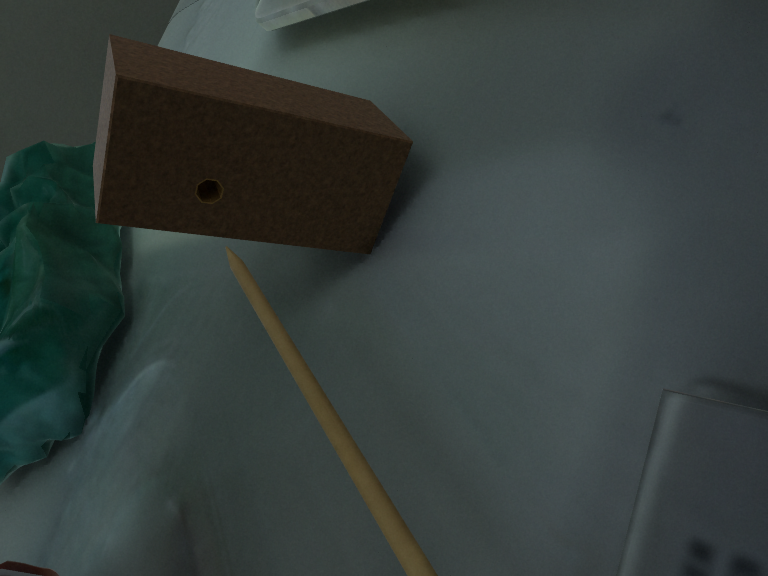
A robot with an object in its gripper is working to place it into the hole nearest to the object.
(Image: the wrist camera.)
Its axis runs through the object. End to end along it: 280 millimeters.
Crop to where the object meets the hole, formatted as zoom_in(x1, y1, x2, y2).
zoom_in(150, 180, 310, 340)
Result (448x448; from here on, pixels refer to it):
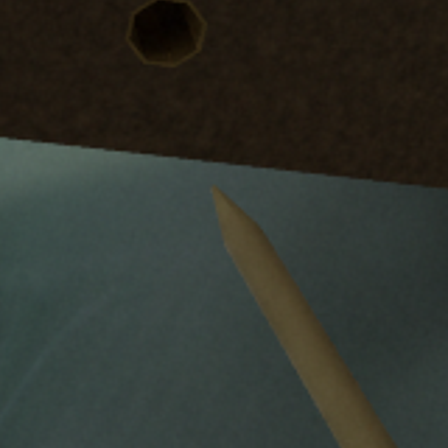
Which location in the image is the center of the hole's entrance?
(166, 31)
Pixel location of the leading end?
(214, 188)
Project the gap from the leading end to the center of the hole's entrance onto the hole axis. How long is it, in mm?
30.6 mm
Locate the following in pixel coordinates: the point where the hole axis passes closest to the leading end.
(212, 159)
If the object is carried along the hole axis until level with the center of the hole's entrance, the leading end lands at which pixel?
(168, 58)
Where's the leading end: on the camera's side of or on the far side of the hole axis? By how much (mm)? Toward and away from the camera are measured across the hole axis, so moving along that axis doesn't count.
3.5 mm to the far side
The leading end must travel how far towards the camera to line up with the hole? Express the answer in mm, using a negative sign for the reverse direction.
3.5
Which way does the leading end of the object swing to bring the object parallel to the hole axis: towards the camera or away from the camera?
Towards
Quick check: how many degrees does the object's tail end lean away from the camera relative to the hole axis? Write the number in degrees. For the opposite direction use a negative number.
-2
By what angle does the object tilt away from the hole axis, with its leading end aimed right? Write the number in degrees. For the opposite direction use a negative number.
-6
